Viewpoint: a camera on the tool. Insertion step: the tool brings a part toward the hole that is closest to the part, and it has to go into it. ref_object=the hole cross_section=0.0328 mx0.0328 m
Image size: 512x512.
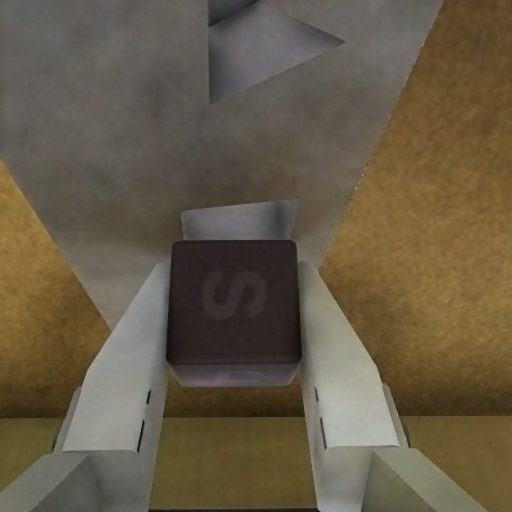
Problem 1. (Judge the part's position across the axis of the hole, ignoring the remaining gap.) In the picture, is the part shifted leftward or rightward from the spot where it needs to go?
It's shifted leftward.

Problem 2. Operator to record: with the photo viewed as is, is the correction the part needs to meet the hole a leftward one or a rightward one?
Rightward

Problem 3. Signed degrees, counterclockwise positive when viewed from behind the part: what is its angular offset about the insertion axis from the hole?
+3

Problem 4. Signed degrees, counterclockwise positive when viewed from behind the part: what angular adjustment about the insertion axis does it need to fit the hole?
-3

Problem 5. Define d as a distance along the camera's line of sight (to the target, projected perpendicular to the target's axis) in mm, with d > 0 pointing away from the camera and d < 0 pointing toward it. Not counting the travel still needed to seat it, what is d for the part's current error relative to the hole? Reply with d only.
-5.0

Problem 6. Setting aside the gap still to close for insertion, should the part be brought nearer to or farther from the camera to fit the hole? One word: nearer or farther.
farther

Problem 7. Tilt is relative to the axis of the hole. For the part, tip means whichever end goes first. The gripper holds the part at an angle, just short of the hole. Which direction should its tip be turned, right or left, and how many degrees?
Left, 8 degrees

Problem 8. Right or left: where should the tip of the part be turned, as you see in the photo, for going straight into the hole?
left
